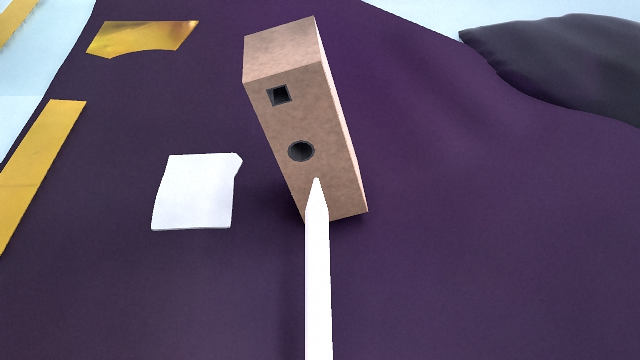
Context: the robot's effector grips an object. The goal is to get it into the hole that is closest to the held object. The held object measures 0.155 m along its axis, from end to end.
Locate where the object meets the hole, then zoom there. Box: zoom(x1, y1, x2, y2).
zoom(250, 70, 410, 230)
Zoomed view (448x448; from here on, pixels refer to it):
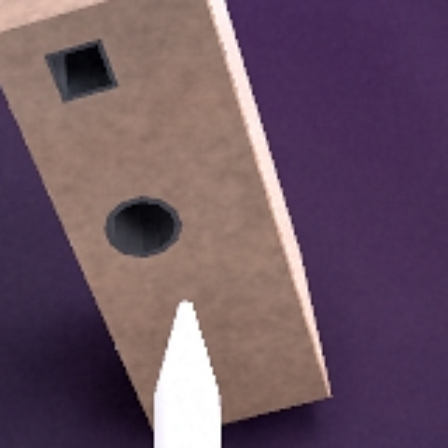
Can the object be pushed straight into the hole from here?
No. Tilt the object's rear end 5 degrees right and 13 degrees closer to the camera, pivoting on its leading end. Shift the object 5.0 mm left and 6.1 mm farther from the camera. Then slide it straight in.
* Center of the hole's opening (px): (143, 227)
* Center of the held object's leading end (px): (185, 302)
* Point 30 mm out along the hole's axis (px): (155, 362)
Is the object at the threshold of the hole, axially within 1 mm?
No
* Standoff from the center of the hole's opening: 25.0 mm
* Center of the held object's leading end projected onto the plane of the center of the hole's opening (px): (172, 193)
